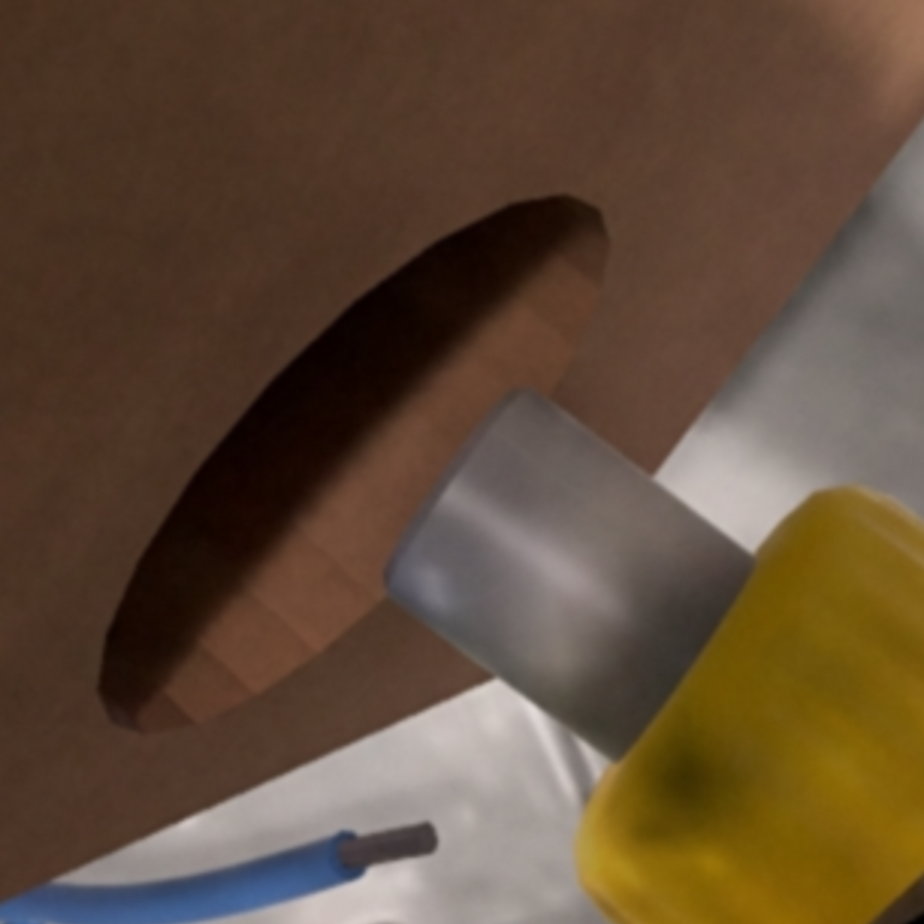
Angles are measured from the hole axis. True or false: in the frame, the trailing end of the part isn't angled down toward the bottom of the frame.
True
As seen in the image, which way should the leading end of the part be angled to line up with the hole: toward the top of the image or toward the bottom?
top
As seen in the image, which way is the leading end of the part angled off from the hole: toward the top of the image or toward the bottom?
bottom
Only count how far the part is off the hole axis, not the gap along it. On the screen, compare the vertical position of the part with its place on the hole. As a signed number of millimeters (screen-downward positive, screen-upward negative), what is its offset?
-1.9 mm
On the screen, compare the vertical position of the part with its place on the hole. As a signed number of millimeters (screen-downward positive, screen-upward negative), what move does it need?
+1.9 mm
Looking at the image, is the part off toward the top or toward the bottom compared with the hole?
It's off toward the top of the image.
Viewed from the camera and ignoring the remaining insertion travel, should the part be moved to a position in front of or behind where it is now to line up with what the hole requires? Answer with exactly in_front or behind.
in_front
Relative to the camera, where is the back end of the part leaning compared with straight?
Away from the camera
